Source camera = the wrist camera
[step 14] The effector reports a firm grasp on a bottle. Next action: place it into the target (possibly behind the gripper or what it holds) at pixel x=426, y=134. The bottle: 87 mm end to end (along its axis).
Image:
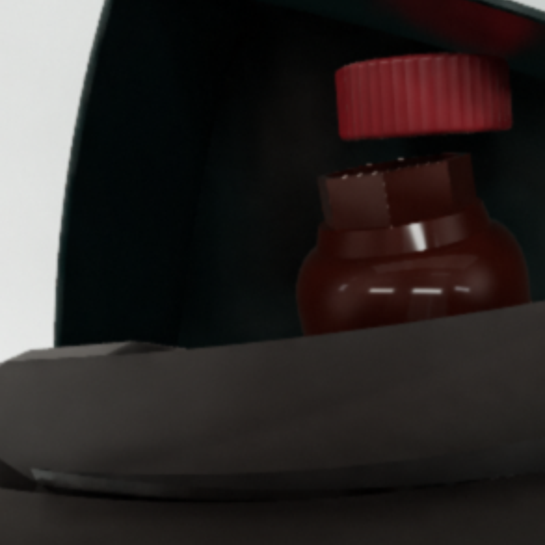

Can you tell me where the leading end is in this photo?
(392, 164)

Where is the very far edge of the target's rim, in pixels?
(424, 133)

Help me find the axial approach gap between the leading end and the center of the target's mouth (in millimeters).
5.0 mm

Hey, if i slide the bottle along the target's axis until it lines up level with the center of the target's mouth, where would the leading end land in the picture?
(390, 137)

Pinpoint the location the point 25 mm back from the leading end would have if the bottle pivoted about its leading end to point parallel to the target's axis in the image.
(401, 293)

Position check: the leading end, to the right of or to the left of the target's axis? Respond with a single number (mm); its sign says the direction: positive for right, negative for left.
-6.9

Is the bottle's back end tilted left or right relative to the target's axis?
right
